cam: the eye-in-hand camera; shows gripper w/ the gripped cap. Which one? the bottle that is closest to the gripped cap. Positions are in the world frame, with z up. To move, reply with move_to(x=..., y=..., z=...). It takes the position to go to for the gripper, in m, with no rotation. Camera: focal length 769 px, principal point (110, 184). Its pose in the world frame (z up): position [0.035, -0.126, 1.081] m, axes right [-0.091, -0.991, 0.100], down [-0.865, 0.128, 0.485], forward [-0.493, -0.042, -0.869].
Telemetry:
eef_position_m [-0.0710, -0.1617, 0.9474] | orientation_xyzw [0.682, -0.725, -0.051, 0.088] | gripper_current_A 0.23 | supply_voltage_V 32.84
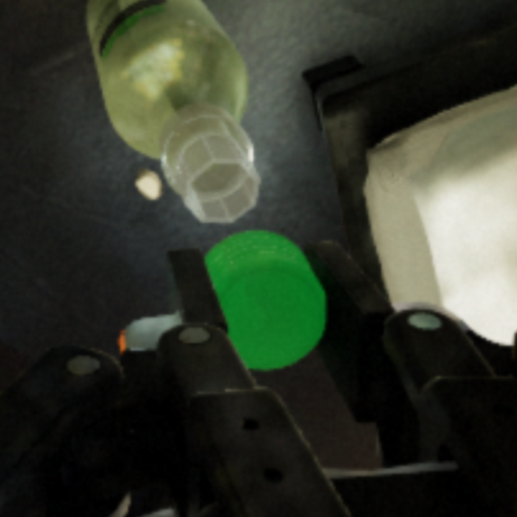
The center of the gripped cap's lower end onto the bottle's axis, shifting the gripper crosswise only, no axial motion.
move_to(x=-0.0662, y=-0.1625, z=0.9474)

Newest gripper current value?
0.23 A

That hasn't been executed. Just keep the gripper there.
move_to(x=-0.0710, y=-0.1617, z=0.9474)
